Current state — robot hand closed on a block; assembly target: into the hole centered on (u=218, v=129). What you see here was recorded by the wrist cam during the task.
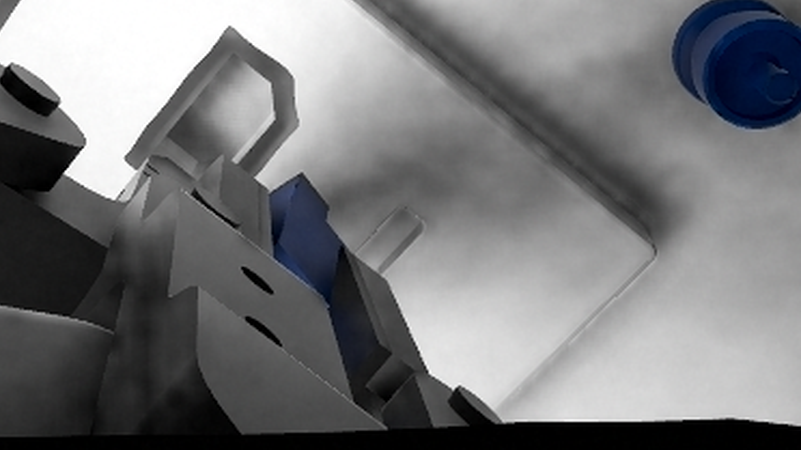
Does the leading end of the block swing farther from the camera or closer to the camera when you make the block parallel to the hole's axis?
Farther
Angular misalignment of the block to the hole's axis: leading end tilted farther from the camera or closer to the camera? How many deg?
6.8 degrees closer
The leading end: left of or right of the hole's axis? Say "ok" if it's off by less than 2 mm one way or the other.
Right
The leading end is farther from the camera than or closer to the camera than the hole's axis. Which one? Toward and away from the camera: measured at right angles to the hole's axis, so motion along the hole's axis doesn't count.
Farther
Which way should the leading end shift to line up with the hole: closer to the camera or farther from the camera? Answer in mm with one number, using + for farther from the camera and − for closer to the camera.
-8.3
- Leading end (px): [270, 227]
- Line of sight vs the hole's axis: 16.8 degrees
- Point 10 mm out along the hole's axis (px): [207, 150]
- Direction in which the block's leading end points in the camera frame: [0.20, -0.40, 0.89]
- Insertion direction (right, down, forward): [0.16, -0.30, 0.94]
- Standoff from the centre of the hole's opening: 5.7 mm
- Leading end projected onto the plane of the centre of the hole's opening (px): [273, 213]
